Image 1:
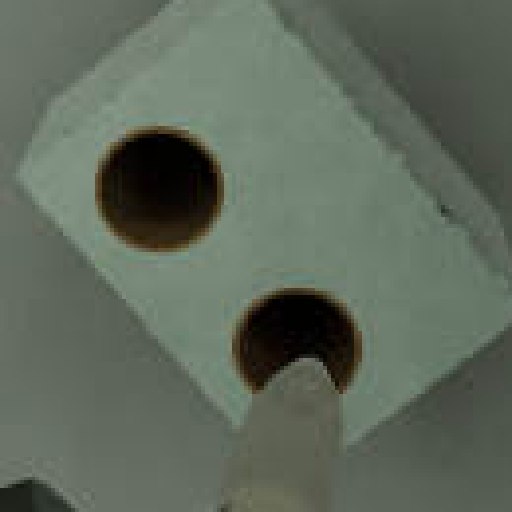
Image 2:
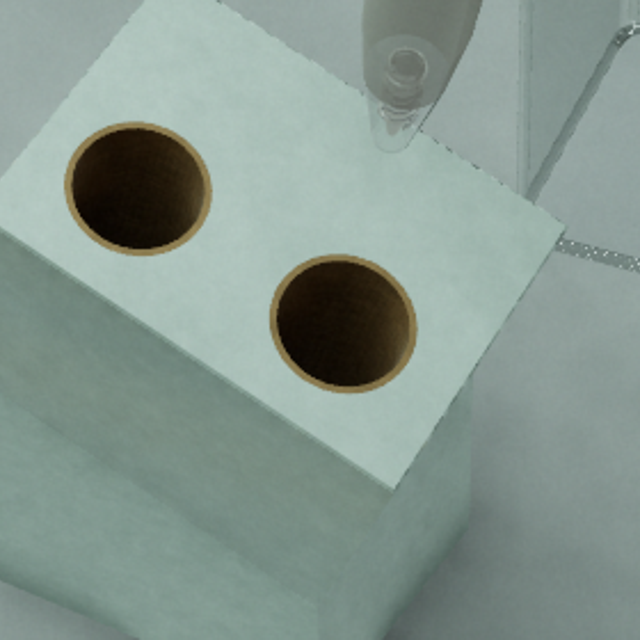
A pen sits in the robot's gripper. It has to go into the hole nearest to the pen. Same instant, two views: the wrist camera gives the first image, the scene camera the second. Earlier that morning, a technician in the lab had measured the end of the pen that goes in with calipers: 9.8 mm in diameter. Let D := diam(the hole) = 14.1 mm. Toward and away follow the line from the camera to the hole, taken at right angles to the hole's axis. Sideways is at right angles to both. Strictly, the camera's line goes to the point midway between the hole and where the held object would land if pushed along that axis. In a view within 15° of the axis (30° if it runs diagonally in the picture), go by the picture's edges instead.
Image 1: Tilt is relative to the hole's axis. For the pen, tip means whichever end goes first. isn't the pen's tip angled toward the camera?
no
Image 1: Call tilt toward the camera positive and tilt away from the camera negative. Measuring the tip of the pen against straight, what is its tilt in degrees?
-4°
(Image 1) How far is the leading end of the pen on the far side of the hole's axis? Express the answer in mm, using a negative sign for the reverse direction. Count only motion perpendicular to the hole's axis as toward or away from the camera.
-7
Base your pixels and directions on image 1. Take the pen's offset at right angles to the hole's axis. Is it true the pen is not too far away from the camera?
Yes
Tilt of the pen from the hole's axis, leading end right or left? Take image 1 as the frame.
Right
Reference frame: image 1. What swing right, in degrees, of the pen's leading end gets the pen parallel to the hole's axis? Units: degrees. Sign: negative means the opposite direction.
-4
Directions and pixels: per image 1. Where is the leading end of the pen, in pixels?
[308, 372]
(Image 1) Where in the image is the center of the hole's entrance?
[297, 349]
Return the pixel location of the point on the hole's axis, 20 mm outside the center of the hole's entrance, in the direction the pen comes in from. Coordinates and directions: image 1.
[297, 404]
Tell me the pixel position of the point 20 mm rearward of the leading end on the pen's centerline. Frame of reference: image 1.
[295, 423]
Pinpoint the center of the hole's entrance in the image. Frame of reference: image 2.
[343, 323]
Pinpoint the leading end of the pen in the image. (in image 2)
[390, 138]
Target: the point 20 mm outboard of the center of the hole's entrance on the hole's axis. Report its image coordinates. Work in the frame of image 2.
[382, 245]
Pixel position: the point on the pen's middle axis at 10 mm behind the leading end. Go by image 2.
[403, 84]
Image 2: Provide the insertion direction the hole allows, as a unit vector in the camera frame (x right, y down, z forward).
[-0.14, 0.41, 0.90]
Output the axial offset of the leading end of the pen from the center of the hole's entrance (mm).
29
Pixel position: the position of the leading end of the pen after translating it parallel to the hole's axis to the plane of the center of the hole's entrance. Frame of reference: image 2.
[334, 261]
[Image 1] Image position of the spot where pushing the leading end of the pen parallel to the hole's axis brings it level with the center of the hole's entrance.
[307, 294]
